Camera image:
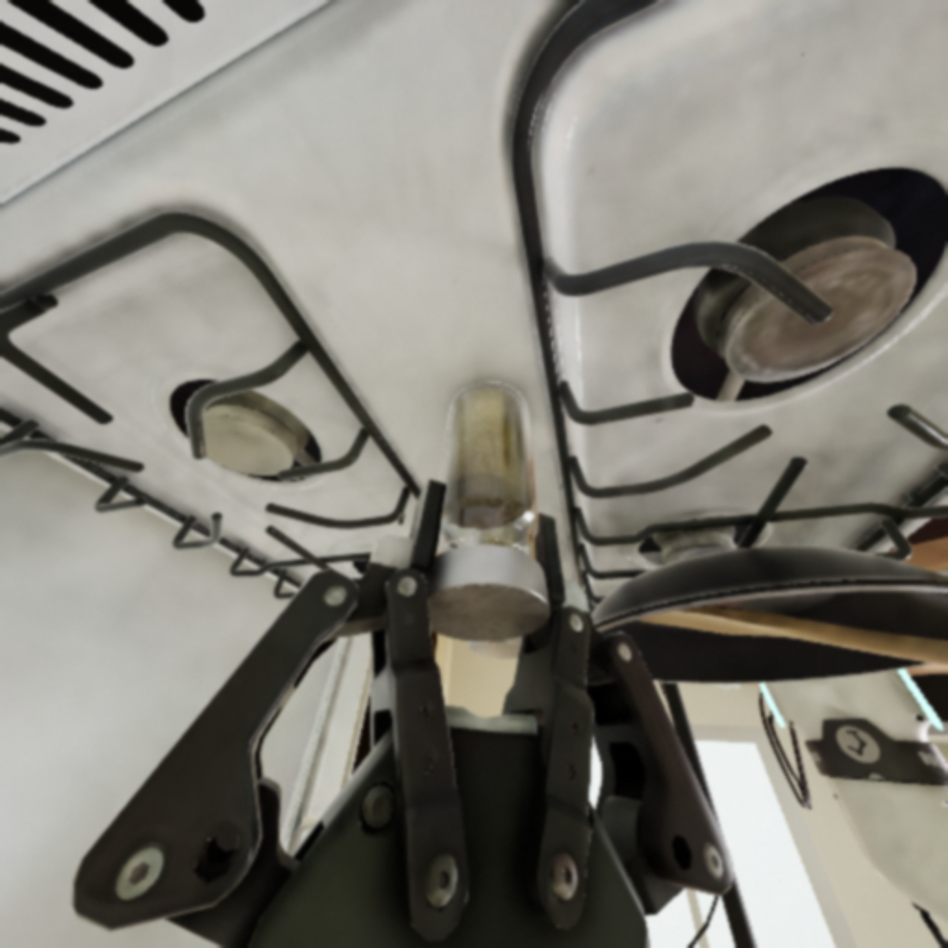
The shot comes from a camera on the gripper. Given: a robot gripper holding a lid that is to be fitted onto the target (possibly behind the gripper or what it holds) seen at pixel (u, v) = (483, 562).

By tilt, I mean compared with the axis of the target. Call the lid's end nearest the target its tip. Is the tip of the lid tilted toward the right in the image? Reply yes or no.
no
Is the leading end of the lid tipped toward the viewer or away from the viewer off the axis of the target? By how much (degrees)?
6 degrees away
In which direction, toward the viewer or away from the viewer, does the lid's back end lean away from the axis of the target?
Toward
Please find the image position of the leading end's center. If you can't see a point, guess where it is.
(482, 579)
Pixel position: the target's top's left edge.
(430, 560)
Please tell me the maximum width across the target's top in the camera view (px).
104
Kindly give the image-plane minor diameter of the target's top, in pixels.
46
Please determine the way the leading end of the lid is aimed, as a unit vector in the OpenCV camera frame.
[0.01, -0.68, 0.73]
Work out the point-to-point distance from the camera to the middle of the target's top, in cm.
12.4 cm
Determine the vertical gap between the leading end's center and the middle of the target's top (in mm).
5.6
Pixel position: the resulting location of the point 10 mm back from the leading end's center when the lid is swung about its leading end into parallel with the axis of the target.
(481, 607)
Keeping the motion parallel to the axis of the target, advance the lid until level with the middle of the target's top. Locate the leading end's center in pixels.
(483, 564)
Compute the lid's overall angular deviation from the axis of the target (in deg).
7
